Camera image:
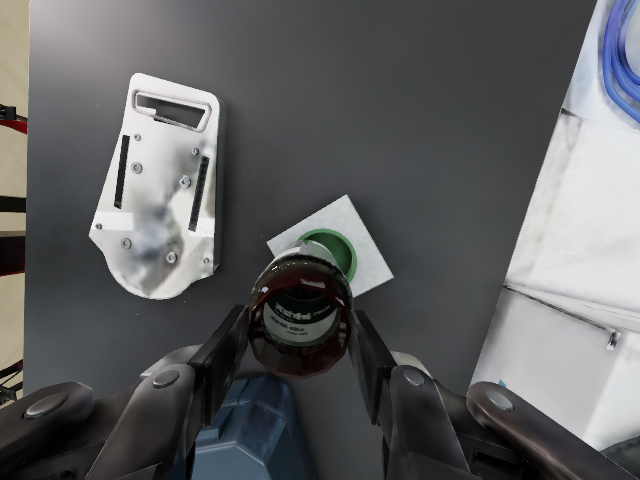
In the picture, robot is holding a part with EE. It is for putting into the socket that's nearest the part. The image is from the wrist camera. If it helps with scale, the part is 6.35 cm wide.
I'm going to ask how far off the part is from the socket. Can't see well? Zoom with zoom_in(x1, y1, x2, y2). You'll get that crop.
zoom_in(160, 200, 380, 420)
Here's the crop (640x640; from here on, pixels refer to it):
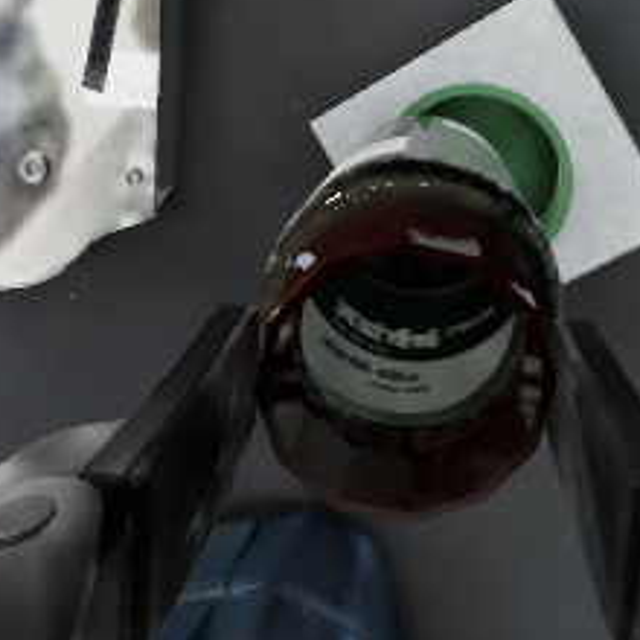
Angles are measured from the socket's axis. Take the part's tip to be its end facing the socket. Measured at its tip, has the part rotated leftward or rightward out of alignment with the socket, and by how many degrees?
Leftward, 10°
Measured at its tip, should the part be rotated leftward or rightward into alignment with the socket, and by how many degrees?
Rightward, 10°
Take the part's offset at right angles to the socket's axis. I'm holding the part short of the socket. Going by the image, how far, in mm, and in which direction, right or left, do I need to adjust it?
18 mm, right
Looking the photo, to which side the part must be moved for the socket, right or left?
Right
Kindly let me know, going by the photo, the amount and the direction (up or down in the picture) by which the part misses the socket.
Down, 6 mm
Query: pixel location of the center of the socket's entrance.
(473, 181)
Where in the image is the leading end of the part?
(423, 199)
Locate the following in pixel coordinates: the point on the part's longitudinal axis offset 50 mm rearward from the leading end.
(419, 247)
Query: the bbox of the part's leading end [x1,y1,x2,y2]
[341, 118, 505, 277]
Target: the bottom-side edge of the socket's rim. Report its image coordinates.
(473, 265)
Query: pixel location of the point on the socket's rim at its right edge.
(561, 183)
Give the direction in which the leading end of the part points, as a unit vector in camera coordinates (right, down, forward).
[-0.05, -0.12, 0.99]
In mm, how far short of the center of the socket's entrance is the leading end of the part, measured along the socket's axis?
Unclear when looking along the axis: probably 0 to 9 mm. A side view would settle it.
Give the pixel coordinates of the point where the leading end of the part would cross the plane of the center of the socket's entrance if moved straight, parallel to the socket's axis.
(426, 195)
